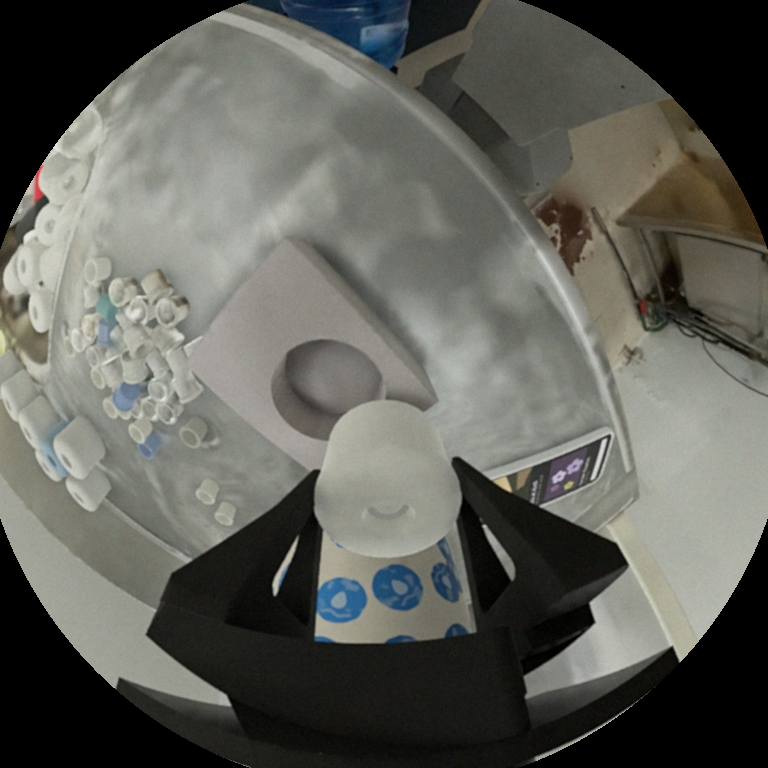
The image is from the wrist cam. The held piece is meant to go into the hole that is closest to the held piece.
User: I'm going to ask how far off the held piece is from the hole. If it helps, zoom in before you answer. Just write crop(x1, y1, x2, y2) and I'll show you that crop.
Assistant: crop(170, 230, 540, 600)
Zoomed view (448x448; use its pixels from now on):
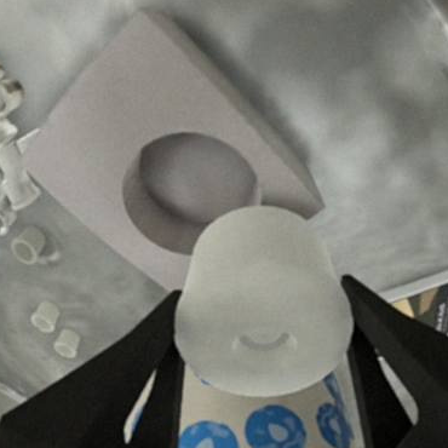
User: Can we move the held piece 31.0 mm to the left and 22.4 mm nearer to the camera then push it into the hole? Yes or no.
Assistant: No. Tilt the held piece's tail end 2° to the right and 8° further from the camera, pivoting on its leading end. Then make that move, and slide it straight in.
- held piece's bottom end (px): x=260, y=269
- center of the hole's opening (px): x=189, y=200
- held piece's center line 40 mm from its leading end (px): x=264, y=335
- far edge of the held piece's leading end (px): x=254, y=320
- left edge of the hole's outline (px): x=122, y=195
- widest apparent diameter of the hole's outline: 140 px
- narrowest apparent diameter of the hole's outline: 121 px
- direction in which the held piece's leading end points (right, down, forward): [-0.03, -0.32, 0.95]
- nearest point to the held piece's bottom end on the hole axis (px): x=184, y=219
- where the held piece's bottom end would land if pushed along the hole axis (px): x=258, y=247
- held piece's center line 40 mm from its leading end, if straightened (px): x=266, y=346
